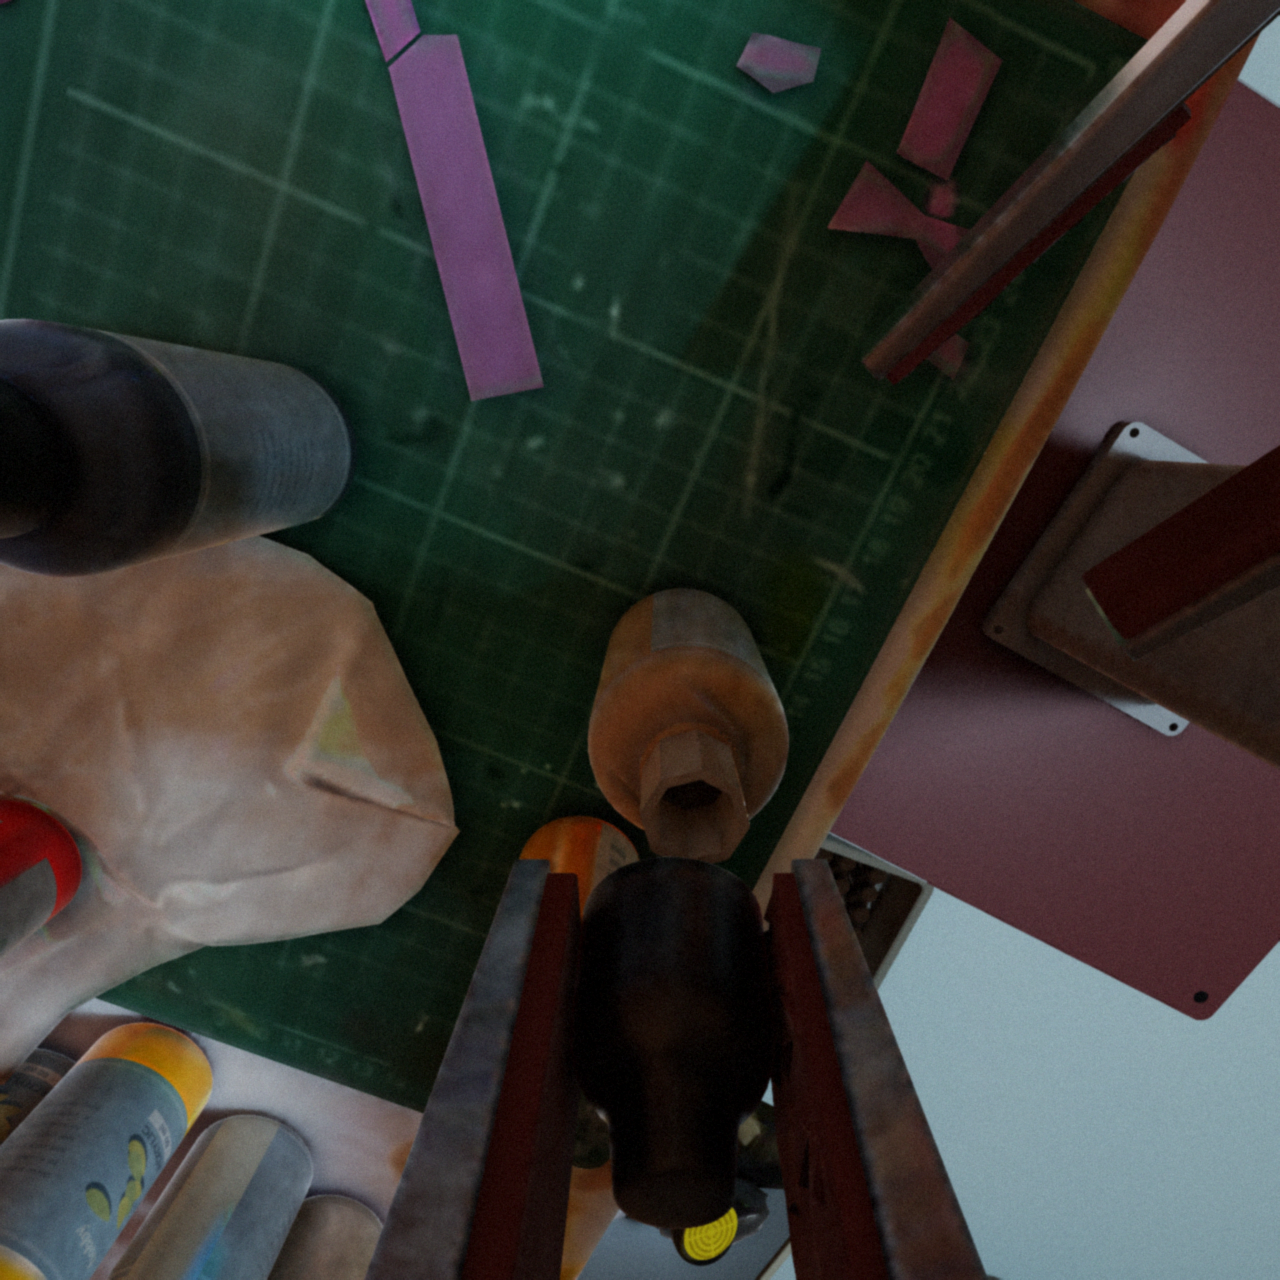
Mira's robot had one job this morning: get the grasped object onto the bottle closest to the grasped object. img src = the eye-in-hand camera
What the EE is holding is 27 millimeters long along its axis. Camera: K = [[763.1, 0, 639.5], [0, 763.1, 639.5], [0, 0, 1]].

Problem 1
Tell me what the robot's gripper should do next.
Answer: Swing the grasped object's tail end 15.0° closer to the camera, pivoting on its leading end. Shift the grasped object 3 mm right. Then guide it straight on.
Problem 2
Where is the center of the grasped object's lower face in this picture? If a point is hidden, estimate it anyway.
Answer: (671, 918)
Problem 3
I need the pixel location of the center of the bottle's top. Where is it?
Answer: (694, 820)
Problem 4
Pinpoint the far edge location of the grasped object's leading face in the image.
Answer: (676, 975)
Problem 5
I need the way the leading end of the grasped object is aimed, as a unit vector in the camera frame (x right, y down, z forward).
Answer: [0.03, -0.50, 0.86]
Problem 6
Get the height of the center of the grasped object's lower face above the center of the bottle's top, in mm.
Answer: 21
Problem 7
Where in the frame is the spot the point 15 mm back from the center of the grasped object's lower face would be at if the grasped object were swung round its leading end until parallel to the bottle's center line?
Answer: (674, 1020)
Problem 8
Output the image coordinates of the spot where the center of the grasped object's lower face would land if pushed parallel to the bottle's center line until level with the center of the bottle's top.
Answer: (669, 822)
